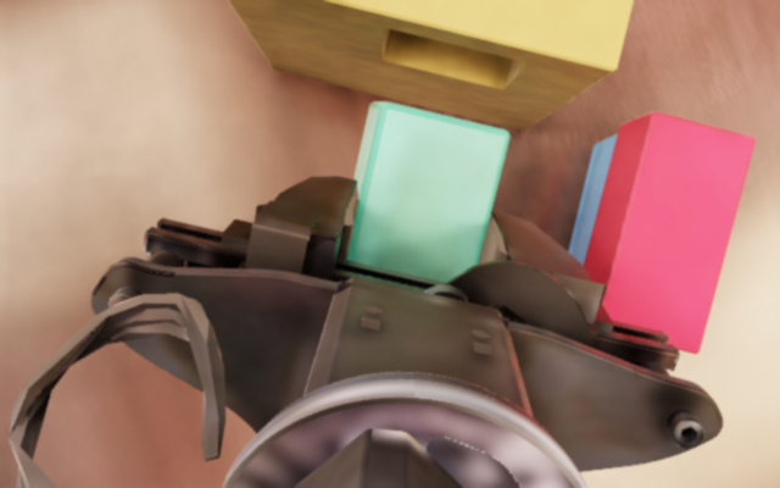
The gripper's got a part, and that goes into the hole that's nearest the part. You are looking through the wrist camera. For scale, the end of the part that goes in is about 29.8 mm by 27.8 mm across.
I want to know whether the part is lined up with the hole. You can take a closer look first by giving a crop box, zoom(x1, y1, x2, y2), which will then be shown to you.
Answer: zoom(340, 0, 720, 380)
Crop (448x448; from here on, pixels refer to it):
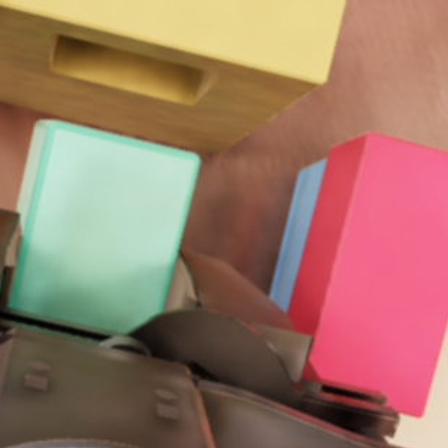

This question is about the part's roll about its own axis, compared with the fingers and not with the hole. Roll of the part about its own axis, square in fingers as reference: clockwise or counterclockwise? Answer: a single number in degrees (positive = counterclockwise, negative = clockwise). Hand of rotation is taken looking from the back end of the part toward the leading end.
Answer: -7.6

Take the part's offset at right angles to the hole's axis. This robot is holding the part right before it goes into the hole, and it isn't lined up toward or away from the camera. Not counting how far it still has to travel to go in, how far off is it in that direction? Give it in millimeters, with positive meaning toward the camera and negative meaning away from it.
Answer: +8.5 mm

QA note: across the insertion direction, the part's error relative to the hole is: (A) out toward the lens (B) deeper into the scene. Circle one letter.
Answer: A

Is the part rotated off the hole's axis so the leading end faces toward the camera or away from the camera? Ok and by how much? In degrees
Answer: Toward, 9.0 degrees

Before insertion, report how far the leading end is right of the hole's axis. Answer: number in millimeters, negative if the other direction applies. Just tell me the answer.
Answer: 0.1

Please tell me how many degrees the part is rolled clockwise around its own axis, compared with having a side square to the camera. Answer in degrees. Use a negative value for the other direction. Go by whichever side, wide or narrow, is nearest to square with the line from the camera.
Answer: 10.7

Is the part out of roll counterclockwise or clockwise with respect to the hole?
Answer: Clockwise

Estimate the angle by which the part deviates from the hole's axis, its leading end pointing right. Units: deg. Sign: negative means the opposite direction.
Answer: 0.0

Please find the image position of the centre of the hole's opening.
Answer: (128, 72)

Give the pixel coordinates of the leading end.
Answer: (114, 134)

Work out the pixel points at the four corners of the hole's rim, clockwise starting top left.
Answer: (50, 32), (222, 74), (193, 106), (49, 71)

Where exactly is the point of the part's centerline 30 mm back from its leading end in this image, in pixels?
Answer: (79, 280)

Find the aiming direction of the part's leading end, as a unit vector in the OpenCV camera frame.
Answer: [0.23, -0.96, -0.17]

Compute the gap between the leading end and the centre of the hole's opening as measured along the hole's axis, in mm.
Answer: 14.7 mm

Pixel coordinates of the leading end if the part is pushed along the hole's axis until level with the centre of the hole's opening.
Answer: (131, 62)
